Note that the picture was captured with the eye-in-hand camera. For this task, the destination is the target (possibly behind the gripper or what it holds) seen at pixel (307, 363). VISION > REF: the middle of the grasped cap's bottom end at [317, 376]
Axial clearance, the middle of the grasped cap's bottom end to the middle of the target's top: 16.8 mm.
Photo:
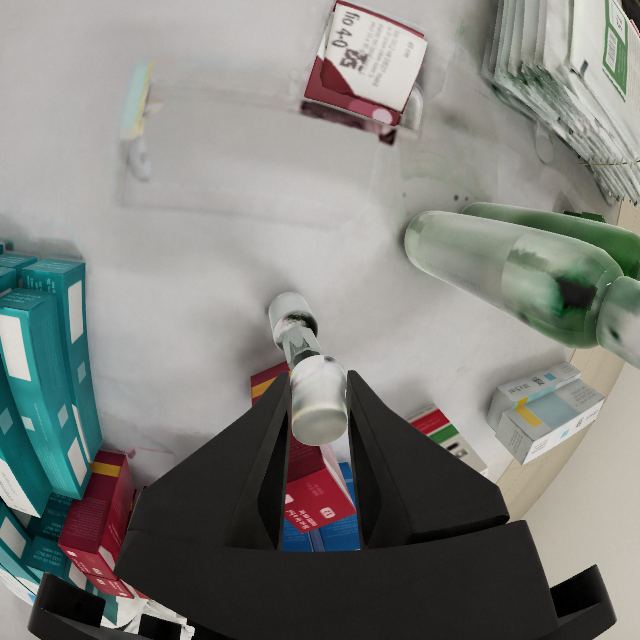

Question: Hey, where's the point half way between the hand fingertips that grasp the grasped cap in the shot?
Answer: [318, 383]

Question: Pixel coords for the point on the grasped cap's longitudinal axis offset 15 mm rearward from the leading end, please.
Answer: [318, 400]

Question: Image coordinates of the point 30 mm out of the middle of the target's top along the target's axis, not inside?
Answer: [323, 404]

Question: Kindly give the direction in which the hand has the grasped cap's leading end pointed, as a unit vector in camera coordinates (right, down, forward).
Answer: [-0.03, -0.40, 0.92]

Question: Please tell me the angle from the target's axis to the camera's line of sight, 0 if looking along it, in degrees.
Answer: 32

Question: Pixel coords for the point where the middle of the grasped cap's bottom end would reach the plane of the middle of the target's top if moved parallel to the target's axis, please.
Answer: [309, 356]

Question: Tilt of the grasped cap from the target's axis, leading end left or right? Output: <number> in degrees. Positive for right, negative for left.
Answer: +11

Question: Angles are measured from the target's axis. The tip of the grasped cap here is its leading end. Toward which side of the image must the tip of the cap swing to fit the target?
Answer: Left

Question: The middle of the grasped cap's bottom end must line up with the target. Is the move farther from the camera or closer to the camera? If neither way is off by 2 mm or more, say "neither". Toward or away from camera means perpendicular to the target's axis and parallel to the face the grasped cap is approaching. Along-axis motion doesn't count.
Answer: farther

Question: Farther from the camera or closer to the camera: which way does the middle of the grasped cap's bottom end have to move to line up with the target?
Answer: farther

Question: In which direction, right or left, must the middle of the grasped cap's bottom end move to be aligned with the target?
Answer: left

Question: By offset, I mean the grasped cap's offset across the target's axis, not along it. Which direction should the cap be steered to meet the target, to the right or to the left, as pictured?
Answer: It should be steered to the left.
